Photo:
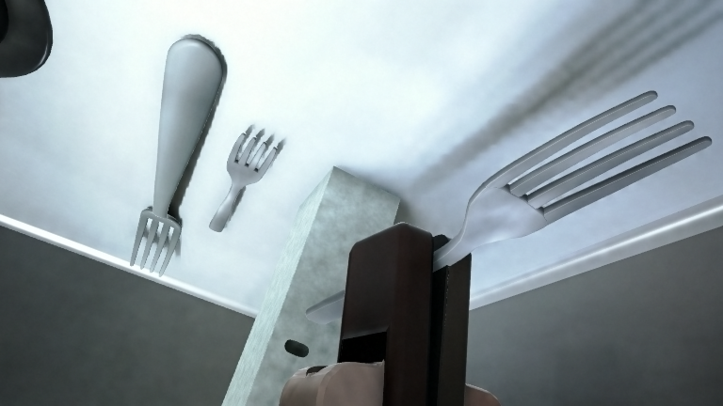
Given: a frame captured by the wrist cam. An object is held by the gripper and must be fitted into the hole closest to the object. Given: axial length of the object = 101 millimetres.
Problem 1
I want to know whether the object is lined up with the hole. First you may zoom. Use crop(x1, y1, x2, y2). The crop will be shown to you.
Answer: crop(250, 290, 360, 400)
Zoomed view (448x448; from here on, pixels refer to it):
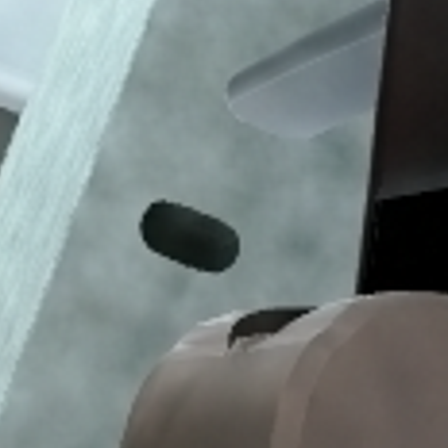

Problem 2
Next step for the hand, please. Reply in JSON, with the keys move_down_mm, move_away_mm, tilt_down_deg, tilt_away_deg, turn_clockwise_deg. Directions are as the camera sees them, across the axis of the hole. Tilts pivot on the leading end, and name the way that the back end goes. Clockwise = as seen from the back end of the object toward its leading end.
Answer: {"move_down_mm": 5.6, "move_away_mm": -0.1, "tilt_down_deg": -1, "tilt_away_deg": -9, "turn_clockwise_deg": 0}
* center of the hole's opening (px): (189, 237)
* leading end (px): (258, 113)
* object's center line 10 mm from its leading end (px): (333, 75)
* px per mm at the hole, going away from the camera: 13.1
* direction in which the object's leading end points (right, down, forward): [-0.53, 0.40, 0.74]
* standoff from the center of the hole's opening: 2.24 cm
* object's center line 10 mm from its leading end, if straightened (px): (312, 83)
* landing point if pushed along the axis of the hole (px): (159, 168)
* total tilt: 9 deg
